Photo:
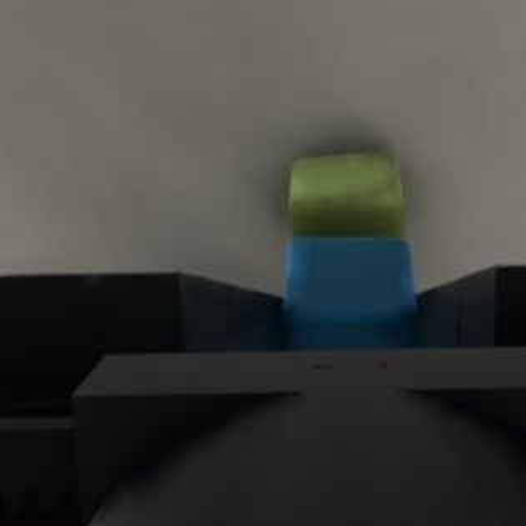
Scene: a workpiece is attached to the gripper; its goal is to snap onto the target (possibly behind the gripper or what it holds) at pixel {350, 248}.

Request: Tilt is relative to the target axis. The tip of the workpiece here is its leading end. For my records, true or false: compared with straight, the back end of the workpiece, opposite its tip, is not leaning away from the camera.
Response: False
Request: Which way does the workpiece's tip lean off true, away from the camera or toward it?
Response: Toward
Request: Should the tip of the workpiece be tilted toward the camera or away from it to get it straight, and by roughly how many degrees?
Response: Away from the camera, 5°
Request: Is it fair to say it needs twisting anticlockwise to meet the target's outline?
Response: Yes
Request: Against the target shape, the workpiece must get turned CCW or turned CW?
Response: CCW
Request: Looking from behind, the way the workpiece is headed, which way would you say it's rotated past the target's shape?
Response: Clockwise.
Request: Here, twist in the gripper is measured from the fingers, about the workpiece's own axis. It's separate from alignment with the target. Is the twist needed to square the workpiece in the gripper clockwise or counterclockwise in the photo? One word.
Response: counterclockwise
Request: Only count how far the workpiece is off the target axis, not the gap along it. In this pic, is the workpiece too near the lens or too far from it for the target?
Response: Too far
